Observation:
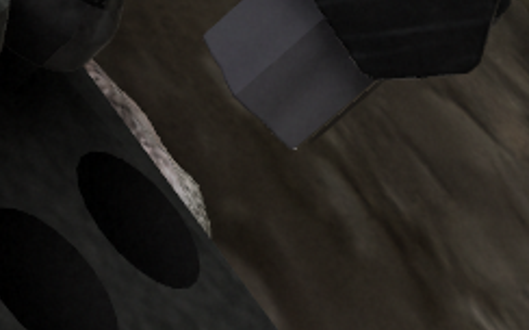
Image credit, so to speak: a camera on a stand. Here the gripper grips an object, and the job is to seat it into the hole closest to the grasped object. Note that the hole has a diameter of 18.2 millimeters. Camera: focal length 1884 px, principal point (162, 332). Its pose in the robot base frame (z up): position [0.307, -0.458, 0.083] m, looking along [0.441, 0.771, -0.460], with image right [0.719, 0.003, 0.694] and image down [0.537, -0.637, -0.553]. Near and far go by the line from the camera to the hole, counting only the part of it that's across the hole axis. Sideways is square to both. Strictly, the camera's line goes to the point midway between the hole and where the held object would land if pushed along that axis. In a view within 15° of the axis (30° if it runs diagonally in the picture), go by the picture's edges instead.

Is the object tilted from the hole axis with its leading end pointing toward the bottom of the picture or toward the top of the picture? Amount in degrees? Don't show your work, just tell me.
0.5° down
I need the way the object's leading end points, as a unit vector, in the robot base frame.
[-0.03, -0.08, -1.00]
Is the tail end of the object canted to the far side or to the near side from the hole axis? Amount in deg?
4.6° to the far side
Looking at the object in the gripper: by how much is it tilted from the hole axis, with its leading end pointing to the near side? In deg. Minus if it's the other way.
4.6
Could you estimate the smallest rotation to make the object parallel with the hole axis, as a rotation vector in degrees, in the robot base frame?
[4, -2, 0]
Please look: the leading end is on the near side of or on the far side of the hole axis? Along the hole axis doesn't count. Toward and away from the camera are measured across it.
far side
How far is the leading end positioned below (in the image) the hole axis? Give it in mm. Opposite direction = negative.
-2.3
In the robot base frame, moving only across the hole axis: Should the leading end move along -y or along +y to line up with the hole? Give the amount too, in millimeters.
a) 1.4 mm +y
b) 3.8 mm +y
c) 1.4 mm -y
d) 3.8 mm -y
d
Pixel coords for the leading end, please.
(257, 91)
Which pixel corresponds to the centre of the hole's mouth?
(138, 219)
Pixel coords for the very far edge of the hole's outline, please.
(165, 196)
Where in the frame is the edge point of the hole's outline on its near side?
(109, 245)
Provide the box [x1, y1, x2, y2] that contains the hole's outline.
[76, 152, 199, 289]
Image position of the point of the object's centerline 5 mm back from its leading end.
(292, 61)
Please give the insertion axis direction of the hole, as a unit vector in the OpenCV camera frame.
[-0.69, 0.55, 0.46]
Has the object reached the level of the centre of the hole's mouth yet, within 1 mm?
no
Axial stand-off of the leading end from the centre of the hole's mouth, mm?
18.9 mm
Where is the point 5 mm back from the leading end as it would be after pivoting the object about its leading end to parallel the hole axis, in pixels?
(291, 62)
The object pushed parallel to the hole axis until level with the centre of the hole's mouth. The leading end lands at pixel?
(134, 196)
